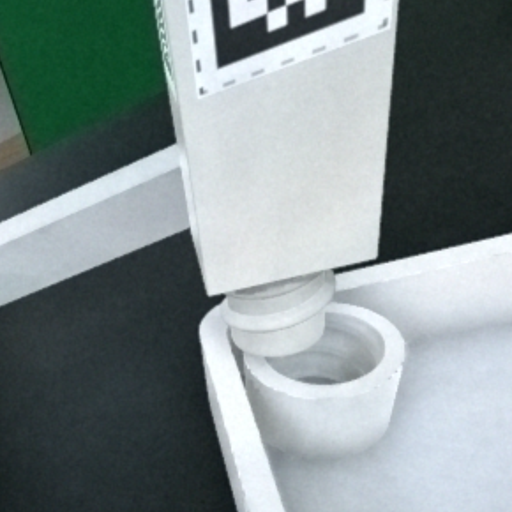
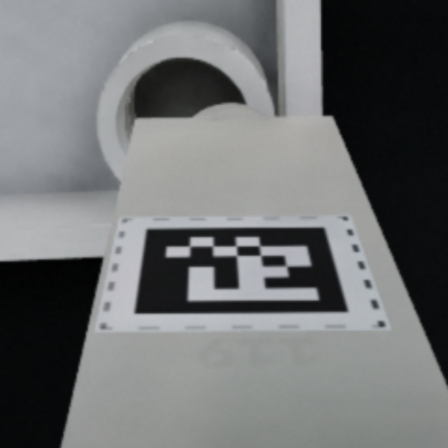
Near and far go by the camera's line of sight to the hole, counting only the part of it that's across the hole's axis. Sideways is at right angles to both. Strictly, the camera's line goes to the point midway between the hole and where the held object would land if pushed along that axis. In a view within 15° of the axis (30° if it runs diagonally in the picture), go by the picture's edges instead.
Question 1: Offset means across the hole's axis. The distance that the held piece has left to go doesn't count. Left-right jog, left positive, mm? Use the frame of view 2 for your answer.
8.6 mm
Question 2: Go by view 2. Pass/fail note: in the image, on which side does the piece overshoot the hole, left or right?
Right
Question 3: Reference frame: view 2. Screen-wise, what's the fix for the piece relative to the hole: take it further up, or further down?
Take it further up on the screen.
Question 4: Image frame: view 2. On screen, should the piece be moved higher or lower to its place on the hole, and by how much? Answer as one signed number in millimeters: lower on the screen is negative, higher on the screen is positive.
+5.1 mm
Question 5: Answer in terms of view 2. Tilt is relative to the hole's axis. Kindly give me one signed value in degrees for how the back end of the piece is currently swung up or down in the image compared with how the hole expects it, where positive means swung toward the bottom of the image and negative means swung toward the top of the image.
+5.7°
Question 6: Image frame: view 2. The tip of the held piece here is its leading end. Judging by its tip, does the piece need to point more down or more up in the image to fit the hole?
down
